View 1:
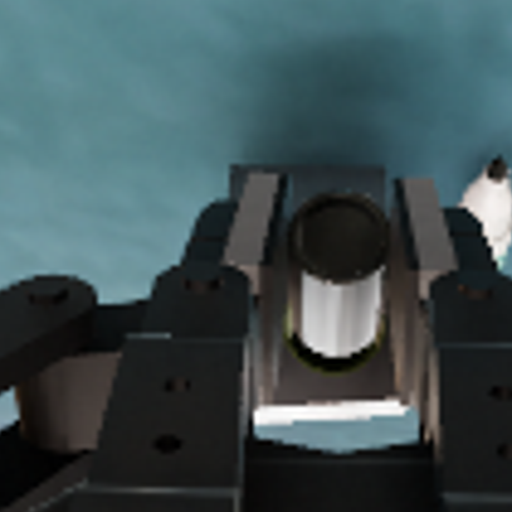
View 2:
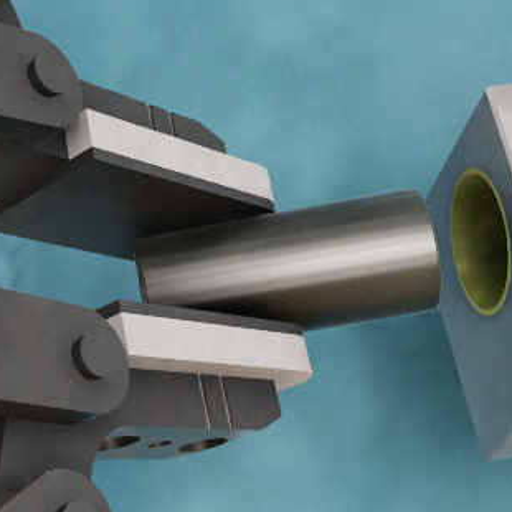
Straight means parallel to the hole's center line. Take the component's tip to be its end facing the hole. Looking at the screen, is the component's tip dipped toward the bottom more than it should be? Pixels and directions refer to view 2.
No
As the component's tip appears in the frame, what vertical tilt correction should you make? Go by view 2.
Tip tilted down
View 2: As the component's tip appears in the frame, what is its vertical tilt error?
Tip tilted up
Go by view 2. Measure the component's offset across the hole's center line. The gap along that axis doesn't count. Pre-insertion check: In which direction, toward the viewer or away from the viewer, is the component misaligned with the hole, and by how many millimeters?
Away from the viewer, 1 mm
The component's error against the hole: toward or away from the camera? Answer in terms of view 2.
Away
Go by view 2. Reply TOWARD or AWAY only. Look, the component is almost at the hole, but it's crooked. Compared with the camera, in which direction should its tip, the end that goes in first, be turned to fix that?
AWAY
